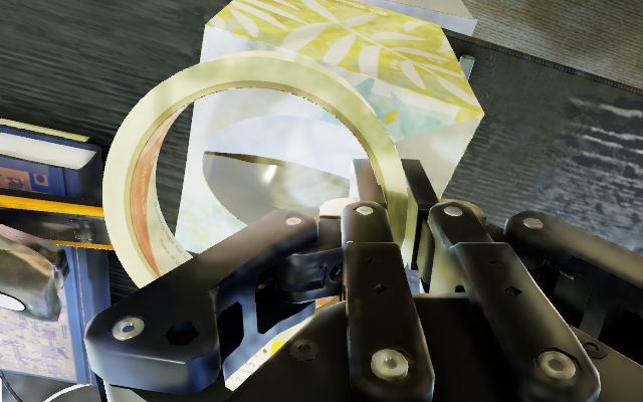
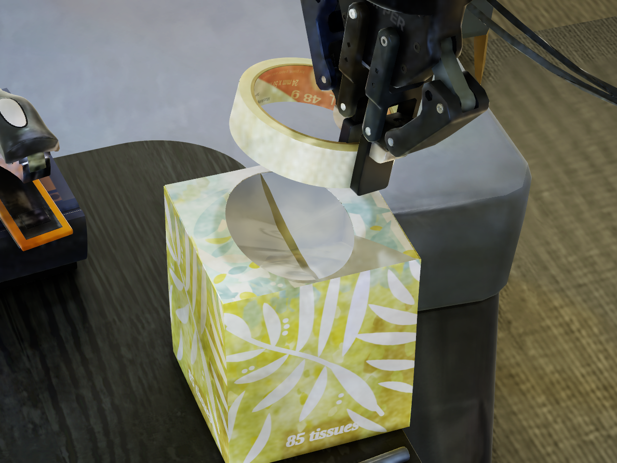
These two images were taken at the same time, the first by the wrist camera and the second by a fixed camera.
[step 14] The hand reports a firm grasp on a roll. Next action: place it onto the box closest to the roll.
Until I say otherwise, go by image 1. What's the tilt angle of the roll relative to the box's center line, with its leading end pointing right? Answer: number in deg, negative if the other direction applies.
-1

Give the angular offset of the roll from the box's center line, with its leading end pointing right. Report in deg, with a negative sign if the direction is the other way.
-1

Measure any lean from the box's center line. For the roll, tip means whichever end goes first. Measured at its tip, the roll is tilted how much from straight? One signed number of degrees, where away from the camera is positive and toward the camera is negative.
+15°

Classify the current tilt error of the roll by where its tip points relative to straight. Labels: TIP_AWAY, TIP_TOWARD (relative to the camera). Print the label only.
TIP_AWAY

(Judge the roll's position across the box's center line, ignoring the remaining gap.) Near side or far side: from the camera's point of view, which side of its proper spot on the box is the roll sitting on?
Near side

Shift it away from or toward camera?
Away
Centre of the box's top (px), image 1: (309, 188)
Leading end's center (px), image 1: (264, 188)
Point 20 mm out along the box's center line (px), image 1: (304, 215)
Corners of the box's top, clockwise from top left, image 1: (204, 25), (485, 114), (384, 304), (171, 246)
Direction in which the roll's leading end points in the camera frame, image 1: [0.00, -0.35, 0.94]
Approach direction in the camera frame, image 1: [0.08, -0.56, 0.82]
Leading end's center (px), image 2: (312, 140)
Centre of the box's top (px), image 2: (289, 220)
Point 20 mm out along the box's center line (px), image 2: (289, 192)
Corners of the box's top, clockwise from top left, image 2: (164, 183), (349, 145), (421, 260), (222, 305)
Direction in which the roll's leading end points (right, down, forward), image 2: [-0.24, 0.80, 0.55]
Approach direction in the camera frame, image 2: [0.00, 0.78, 0.62]
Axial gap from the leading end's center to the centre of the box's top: 38 mm
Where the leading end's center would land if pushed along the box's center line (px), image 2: (311, 194)
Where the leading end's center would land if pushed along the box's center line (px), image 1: (280, 139)

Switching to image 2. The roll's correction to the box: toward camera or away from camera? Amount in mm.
Toward camera, 24 mm.

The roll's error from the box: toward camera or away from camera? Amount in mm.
Away from camera, 24 mm.

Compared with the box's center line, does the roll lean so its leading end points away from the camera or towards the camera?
Towards

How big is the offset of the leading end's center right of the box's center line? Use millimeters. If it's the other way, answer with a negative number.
13
